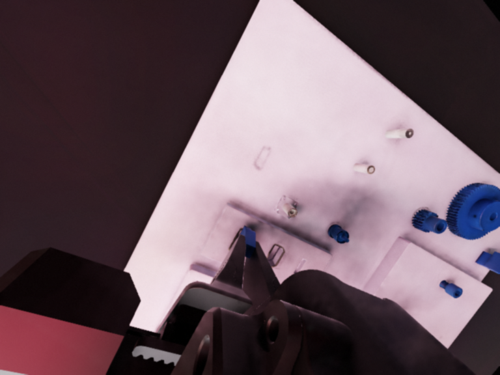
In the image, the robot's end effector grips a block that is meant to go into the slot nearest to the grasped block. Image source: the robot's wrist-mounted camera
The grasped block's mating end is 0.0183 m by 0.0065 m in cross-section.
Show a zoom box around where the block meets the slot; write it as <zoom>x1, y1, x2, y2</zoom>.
<zoom>190, 190, 290, 290</zoom>
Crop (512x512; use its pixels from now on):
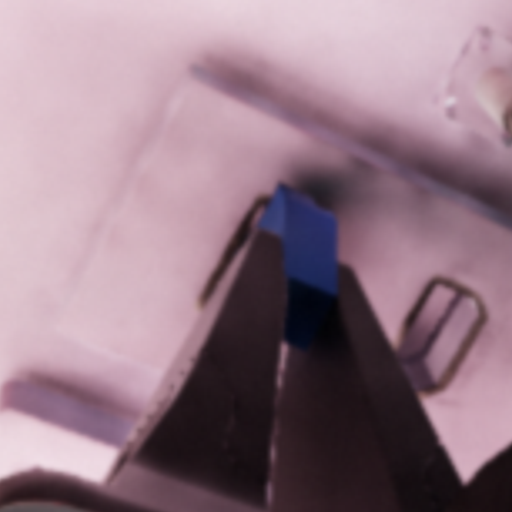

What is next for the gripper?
Shift the block 3.6 mm left and 4.4 mm farther from the camera. Then push it straight in.
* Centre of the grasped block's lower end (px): [270, 235]
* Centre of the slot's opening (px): [256, 262]
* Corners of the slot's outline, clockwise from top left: [263, 200], [308, 221], [250, 322], [204, 303]
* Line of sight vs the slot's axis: 28°
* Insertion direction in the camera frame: [-0.17, -0.22, 0.96]
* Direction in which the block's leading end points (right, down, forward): [-0.17, -0.20, 0.96]
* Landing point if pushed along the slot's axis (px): [270, 233]
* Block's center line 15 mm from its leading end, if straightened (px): [283, 278]
